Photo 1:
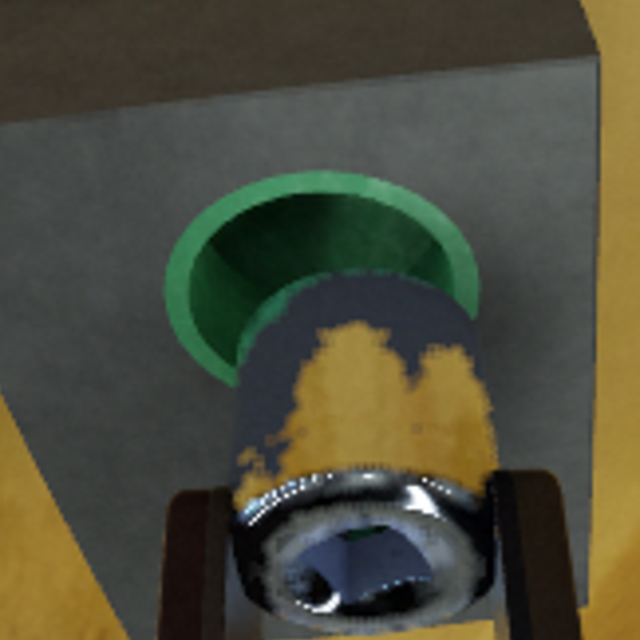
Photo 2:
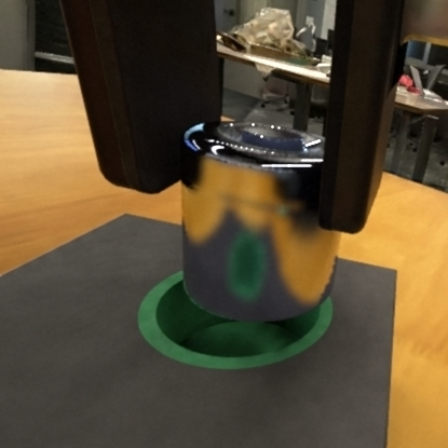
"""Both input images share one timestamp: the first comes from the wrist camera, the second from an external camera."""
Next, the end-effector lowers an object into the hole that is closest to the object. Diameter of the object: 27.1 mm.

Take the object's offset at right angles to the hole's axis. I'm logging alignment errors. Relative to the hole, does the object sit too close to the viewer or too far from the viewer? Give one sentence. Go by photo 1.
It sits too far from the viewer.
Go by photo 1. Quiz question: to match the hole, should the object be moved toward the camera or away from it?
Toward it
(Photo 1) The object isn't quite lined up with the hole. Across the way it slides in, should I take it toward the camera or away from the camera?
toward
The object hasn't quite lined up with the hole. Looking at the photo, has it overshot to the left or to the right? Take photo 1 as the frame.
It has overshot to the right.
